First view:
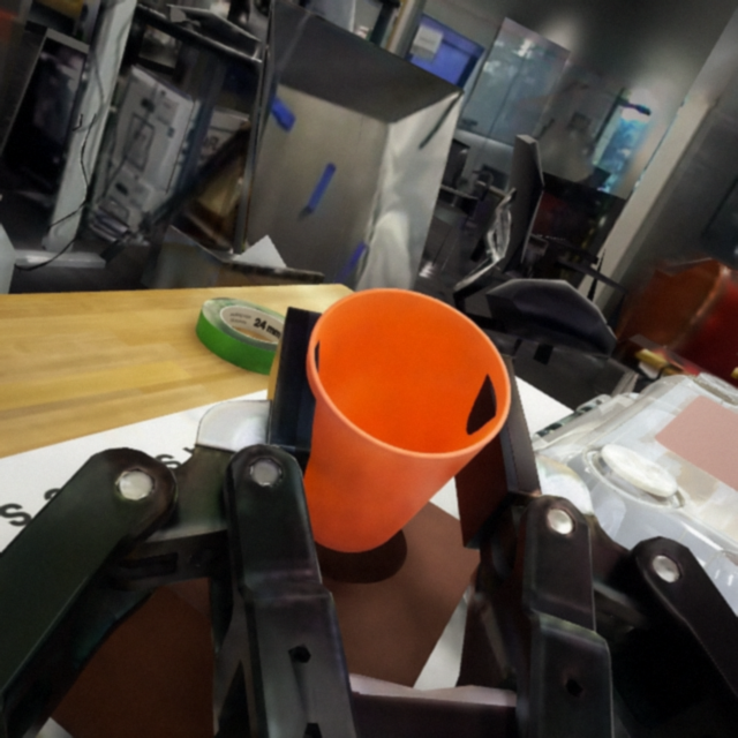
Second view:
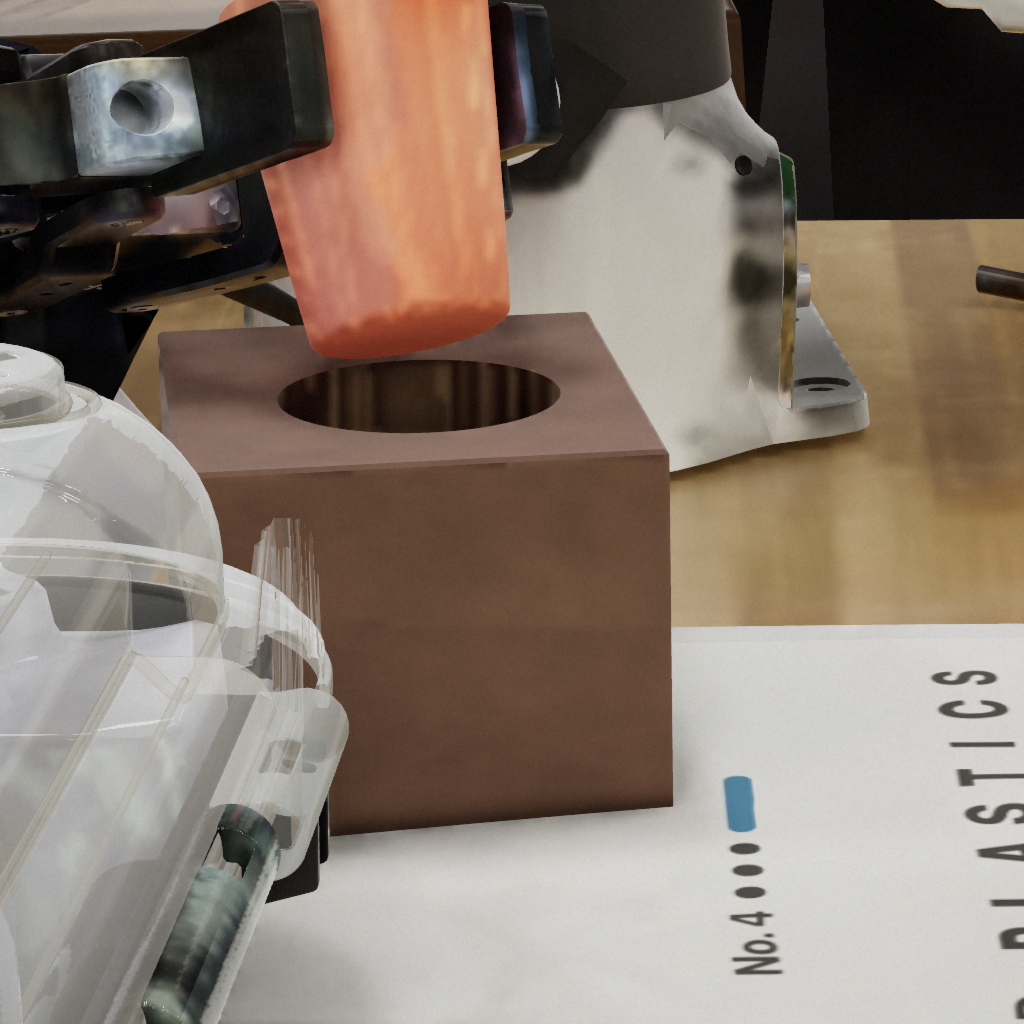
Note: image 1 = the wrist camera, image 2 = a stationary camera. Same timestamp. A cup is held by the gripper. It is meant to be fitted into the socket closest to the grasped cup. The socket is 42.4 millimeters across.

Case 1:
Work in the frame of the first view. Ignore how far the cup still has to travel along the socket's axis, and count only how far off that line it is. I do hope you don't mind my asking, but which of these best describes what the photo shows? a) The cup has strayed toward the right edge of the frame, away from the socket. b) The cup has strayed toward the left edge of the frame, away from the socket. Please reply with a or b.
a
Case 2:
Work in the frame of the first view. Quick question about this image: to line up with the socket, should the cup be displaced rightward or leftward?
It should be displaced leftward.
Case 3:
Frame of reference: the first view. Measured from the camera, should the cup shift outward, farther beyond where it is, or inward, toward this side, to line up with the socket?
Outward
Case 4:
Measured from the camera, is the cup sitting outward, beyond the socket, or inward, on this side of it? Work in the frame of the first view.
Inward
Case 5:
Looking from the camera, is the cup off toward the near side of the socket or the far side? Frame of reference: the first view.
Near side
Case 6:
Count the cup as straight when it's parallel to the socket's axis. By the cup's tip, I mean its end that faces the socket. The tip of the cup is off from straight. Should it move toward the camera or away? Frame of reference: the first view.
toward
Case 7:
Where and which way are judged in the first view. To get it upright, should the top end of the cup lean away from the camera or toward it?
away
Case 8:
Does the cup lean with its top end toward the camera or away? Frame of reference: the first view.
toward
